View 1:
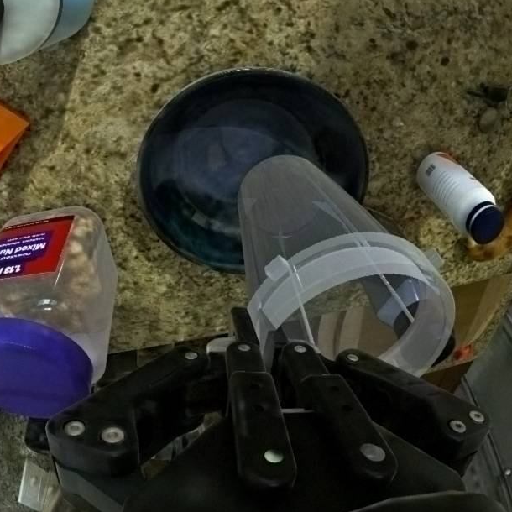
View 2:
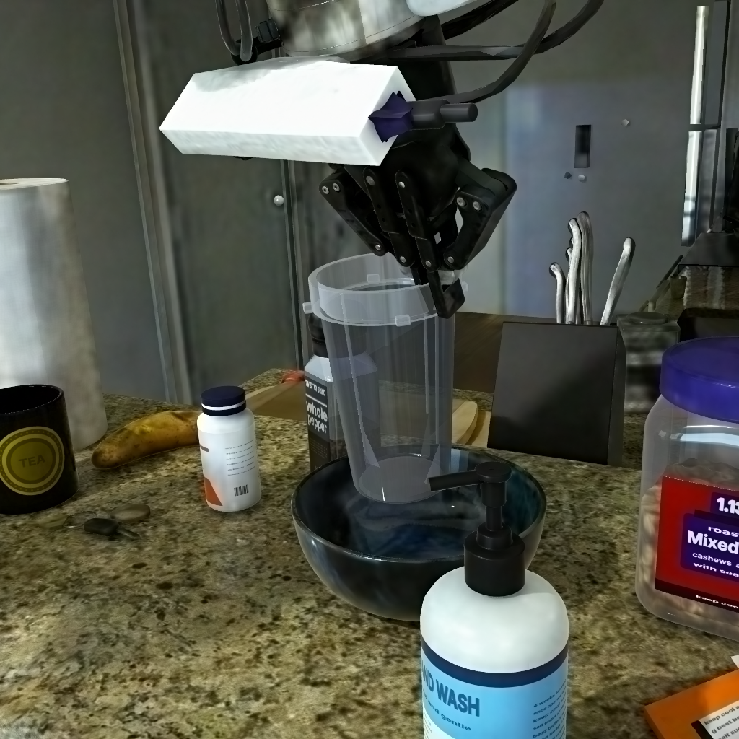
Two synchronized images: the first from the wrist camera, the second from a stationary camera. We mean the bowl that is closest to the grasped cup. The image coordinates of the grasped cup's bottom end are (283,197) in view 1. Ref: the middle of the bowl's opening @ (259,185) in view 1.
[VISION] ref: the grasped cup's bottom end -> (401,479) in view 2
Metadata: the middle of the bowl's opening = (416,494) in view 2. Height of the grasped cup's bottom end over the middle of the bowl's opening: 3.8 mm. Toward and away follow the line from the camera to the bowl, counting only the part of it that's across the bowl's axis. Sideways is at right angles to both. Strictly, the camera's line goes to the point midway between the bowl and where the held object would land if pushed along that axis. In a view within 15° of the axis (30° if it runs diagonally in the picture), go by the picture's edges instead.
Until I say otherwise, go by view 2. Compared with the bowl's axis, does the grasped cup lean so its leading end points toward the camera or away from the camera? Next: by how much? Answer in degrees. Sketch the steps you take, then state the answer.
If it were straight, the grasped cup would be seen about 64° from end-on
It's seen about 60° from end-on
Its back end leans 64 - 60 = 4° toward the camera, so its leading end points away from the camera
=> Away, 4°
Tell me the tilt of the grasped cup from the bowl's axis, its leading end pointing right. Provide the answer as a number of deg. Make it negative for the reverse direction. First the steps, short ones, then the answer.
Leading end at (401,479)
50 mm back along its center line: (396,418)
If it were straight, that would be at (399,416)
The difference has a component of 2.8 px left
At about 1.38 px/mm, that's 2.8 / 1.38 = 2.0 mm
Its back end leans asin(2.0 / 50) = 2° that way, so its leading end points right
=> 2
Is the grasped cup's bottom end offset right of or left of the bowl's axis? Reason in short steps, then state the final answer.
Leading end at (401,479), bowl at (416,494)
Gap along the axis ≈ 3.8 mm
Pushed straight in, it lands at (402,483)
Its miss has a component of 14.0 px left
Scale that way ≈ 1.36 px/mm
Offset = 14.0 / 1.36 = 10.3 mm
=> Left
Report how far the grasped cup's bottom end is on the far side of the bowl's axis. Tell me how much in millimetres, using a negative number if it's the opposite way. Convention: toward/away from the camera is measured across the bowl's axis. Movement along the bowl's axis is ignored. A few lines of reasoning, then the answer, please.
View 2: leading end at (401,479), bowl at (416,494)
View 1: leading end at (283,197), bowl at (259,185)
Let g be the gap along the axis, d the offset away from view 2's camera, and s the offset to the right in view 2
s ≈ -10.2 mm
In view 2 it looks 11.5 mm out along the axis: 0.89 g + 0.45 d = 11.5
In view 1 it looks 15.1 mm out along the axis: 0.5 g + 0.84 d + 0.2 s = 15.1
Solving: g = 3.7 mm, d = 18.2 mm
=> 18.2
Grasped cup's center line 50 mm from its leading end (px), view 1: (300,229)
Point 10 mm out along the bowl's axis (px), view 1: (261,192)
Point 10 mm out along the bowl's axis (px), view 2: (416,481)
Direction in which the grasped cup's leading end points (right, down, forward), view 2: [0.09, 0.92, 0.38]
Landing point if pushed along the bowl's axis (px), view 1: (281,195)
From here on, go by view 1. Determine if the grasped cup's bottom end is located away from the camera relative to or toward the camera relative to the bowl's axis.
Away
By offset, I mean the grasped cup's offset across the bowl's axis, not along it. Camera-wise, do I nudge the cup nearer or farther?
nearer
